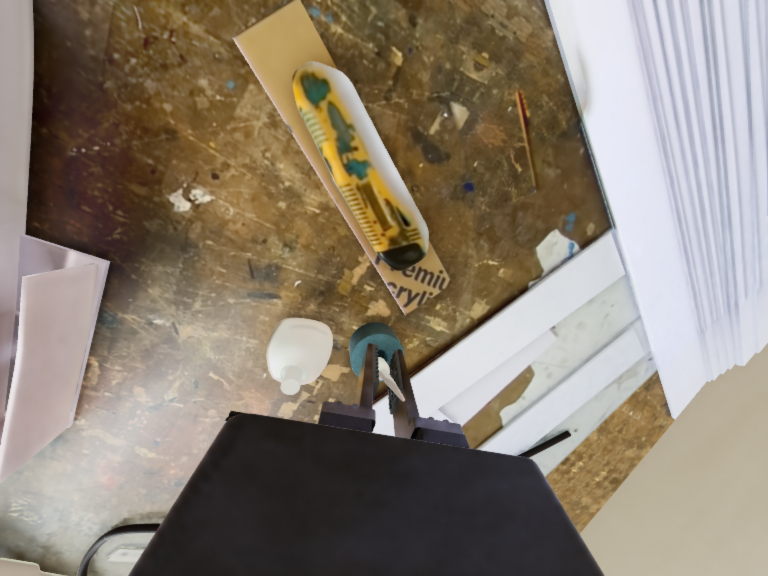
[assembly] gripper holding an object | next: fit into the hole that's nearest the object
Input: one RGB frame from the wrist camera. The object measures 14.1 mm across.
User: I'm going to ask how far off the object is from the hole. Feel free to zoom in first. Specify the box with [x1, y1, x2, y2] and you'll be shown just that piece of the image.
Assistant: [320, 330, 430, 440]
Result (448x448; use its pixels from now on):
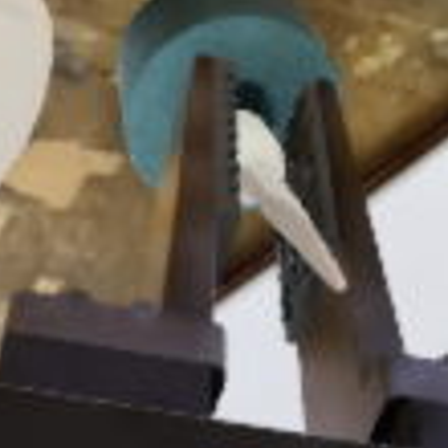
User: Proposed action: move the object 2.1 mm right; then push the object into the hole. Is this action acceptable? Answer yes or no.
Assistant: No. Swing the object's rear end 5 degrees left and 20 degrees farther from the camera, pivoting on its leading end. Then make that move, and guide it straight in.
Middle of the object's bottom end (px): (234, 148)
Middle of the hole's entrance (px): (236, 117)
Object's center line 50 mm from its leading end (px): (289, 220)
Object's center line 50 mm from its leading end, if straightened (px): (290, 338)
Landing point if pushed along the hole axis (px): (225, 118)
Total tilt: 20 degrees
